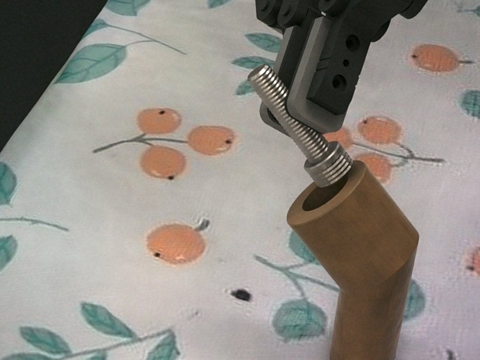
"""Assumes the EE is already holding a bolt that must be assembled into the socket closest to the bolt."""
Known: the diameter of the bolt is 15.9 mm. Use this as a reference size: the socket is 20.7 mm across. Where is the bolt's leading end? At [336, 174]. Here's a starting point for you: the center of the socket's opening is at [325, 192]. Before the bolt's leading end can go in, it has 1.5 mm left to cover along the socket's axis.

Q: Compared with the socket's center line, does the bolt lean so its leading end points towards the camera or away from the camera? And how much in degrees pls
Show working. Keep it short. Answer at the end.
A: If it were straight, the bolt would be seen about 71° from end-on
It's seen about 70° from end-on
Its tail end leans 71 - 70 = 1° towards the camera, so its leading end points away from the camera
=> away, 1°

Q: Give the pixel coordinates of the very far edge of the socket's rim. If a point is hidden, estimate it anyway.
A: [319, 184]

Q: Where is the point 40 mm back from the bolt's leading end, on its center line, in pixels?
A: [272, 91]

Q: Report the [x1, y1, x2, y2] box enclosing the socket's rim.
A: [302, 173, 348, 211]

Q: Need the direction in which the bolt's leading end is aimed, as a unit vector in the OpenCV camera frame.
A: [0.59, 0.74, 0.30]

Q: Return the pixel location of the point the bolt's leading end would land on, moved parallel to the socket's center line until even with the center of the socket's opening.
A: [338, 177]

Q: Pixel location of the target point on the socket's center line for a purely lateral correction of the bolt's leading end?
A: [322, 188]
